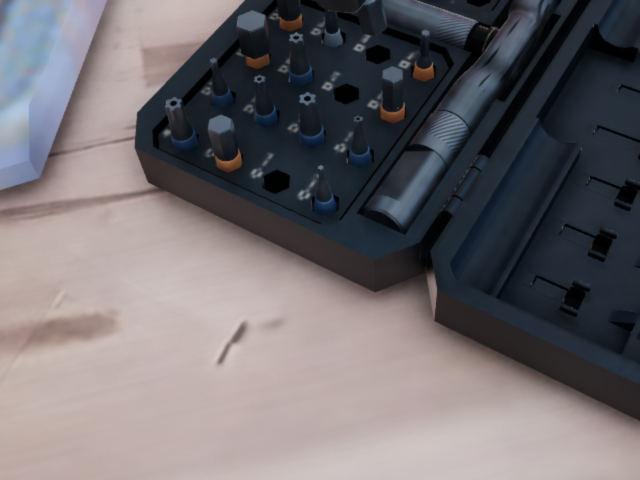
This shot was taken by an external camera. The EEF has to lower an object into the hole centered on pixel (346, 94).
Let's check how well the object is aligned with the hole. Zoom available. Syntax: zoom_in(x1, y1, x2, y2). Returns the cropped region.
zoom_in(310, 0, 470, 160)
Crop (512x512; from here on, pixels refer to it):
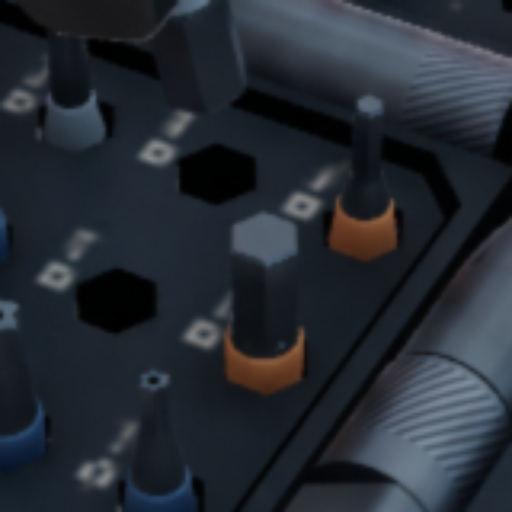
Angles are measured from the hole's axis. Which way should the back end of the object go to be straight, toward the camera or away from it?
Toward the camera, by 4°.
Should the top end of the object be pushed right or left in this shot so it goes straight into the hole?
Right.
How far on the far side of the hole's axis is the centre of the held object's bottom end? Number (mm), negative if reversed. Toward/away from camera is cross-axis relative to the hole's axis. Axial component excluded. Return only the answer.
1
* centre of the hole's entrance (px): (115, 301)
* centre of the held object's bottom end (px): (208, 91)
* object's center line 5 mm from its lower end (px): (194, 41)
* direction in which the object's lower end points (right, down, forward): [0.26, 0.61, 0.75]
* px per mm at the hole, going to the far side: 8.2
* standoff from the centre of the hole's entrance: 22 mm
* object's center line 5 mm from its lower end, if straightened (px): (206, 42)
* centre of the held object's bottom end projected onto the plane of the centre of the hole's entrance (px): (212, 284)
